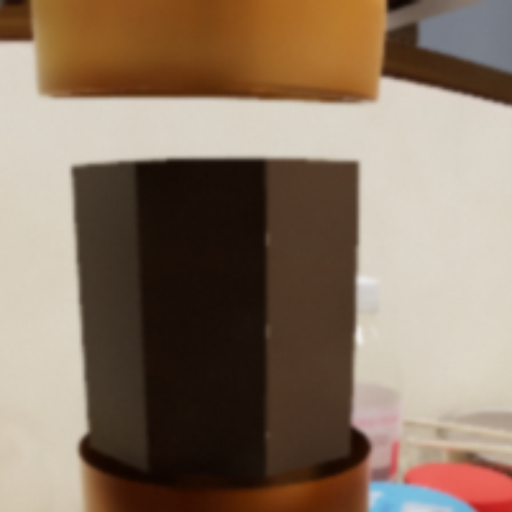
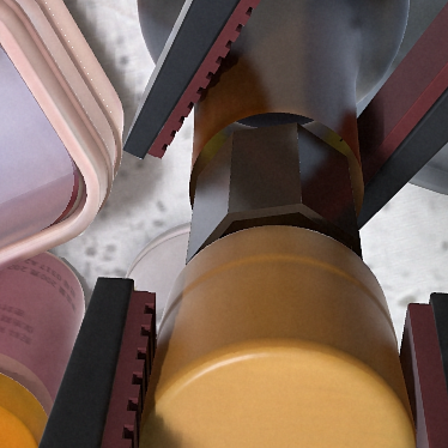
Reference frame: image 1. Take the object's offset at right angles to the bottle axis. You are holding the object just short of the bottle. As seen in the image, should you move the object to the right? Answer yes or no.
Yes
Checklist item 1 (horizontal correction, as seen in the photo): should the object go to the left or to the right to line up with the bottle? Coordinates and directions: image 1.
Right
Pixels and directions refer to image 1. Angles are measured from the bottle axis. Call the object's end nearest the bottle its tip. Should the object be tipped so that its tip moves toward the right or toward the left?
Its tip should move toward the right.
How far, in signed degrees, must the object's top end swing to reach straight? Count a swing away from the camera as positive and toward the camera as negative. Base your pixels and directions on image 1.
+4°
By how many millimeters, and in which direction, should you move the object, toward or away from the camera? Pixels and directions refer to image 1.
2.3 mm toward the camera
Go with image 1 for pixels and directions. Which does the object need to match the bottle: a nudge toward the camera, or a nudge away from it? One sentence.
It needs a nudge toward the camera.
